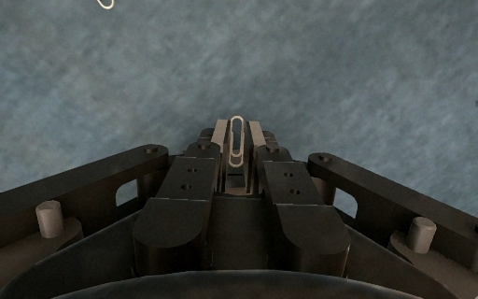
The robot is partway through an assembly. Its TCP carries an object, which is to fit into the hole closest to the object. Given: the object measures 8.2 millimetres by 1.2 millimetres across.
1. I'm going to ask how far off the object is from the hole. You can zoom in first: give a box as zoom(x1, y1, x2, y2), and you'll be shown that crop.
zoom(200, 100, 300, 200)
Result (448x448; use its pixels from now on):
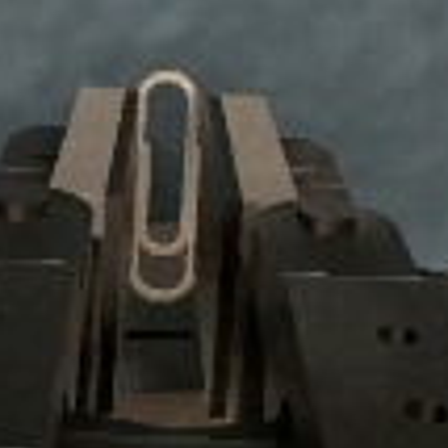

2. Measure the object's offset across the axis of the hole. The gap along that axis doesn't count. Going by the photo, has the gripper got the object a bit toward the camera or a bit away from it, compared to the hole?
A bit away from the camera, 4 mm.

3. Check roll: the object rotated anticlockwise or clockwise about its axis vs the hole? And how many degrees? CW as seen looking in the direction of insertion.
Hard to tell from this view: somewhere between 32 degrees clockwise and 3 degrees clockwise. A closer look or another angle would help.

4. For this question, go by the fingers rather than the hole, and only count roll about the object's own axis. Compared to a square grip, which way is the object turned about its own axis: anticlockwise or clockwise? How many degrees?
Can't tell exactly from this view: somewhere between 15 degrees clockwise and 14 degrees anticlockwise. A closer look or another angle would help.

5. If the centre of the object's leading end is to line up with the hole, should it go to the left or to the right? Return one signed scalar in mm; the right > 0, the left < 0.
0

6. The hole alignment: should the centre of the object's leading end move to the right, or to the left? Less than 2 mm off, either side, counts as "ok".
ok

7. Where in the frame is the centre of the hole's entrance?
(157,334)

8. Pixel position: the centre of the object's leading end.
(160,299)

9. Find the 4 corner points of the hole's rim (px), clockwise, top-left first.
(118,331), (193,329), (196,337), (121,339)

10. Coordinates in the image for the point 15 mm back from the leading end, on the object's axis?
(166,183)

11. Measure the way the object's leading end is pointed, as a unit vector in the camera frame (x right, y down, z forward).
[-0.06, 0.93, 0.37]

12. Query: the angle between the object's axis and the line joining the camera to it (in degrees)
65

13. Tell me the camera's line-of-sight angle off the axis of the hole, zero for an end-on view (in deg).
63

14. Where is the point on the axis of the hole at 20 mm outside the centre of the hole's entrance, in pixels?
(166,177)

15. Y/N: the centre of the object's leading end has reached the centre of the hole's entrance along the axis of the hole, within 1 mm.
No

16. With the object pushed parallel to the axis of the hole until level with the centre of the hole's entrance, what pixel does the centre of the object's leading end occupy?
(159,319)

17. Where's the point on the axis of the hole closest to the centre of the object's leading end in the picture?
(158,314)

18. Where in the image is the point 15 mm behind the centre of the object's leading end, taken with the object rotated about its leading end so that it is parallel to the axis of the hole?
(166,184)
